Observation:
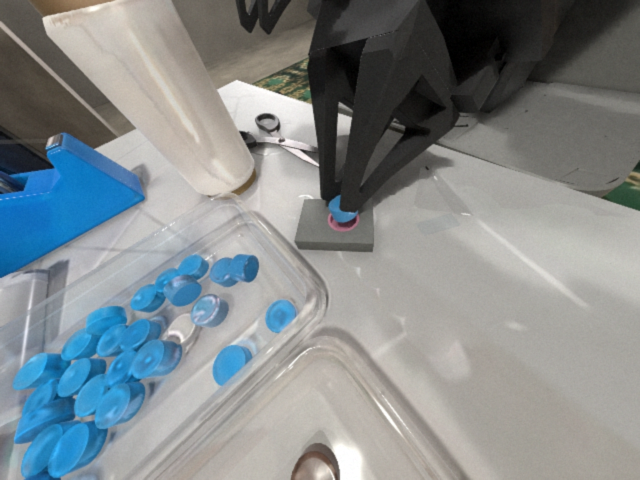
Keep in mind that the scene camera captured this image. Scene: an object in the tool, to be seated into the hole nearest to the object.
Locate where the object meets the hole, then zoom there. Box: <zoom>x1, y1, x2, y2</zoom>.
<zoom>300, 150, 400, 250</zoom>
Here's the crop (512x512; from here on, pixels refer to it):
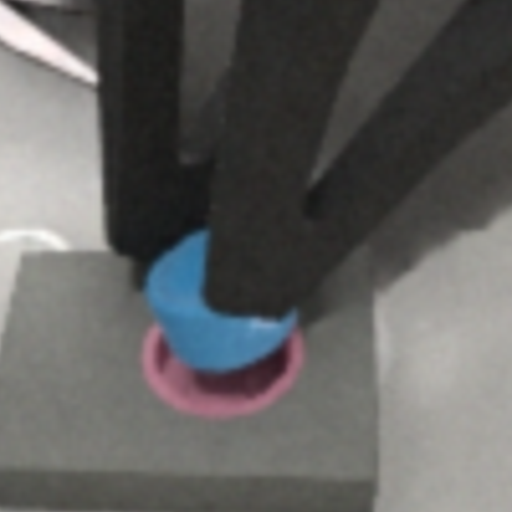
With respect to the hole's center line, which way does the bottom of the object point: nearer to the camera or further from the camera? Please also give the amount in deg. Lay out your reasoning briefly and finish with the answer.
If it were straight, the object would be seen about 40° from end-on
It's seen about 52° from end-on
Its rear end leans 52 - 40 = 12° further from the camera, so its bottom points nearer to the camera
=> Nearer, 12°
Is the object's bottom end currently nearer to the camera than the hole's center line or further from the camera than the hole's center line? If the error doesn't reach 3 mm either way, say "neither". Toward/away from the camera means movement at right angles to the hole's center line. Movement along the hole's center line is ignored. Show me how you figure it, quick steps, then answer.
Bottom at [232, 328], hole at [221, 351]
Gap along the axis ≈ 2.9 mm
Pushed straight in, it lands at [233, 340]
Its miss has a component of 9.3 px further from the camera
Scale that way ≈ 5.23 px/mm
Offset = 9.3 / 5.23 = 1.8 mm
=> neither
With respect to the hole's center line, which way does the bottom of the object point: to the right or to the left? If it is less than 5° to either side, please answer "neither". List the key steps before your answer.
Bottom at [232, 328]
10 mm back along its center line: [213, 275]
If it were straight, that would be at [229, 281]
The difference has a component of 15.4 px to the left
At about 7.26 px/mm, that's 15.4 / 7.26 = 2.1 mm
Its rear end leans asin(2.1 / 10) = 12° that way, so its bottom points to the right
=> Right
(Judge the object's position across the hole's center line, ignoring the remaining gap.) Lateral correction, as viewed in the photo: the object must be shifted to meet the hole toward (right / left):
Left
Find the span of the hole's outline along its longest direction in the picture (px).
137 px
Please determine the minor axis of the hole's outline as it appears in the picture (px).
105 px
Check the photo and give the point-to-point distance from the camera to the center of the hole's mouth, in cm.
14.4 cm
